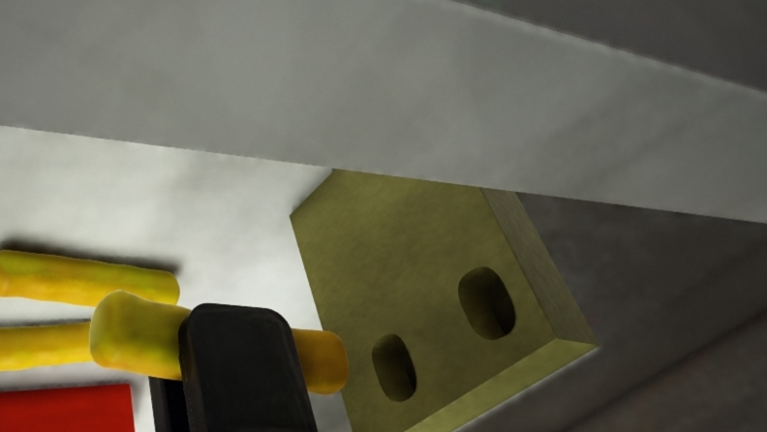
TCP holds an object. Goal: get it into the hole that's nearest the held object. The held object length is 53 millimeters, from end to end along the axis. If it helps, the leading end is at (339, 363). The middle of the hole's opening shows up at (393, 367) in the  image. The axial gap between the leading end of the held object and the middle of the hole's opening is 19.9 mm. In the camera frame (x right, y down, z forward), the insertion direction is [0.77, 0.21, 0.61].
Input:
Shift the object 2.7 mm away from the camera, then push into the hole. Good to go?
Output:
Not yet. Swing the object's rear end 3 deg down in the image and 6 deg toward the camera, pivoting on its leading end. Then make that move, and slide it straight in.

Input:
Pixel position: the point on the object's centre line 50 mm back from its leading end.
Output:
(115, 326)

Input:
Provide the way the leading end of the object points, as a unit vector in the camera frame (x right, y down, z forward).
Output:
[0.82, 0.25, 0.51]

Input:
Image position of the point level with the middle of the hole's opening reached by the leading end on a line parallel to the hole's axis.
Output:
(402, 369)

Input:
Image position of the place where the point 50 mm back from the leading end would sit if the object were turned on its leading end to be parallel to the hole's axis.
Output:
(123, 344)

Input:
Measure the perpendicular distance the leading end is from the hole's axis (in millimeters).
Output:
2.7 mm
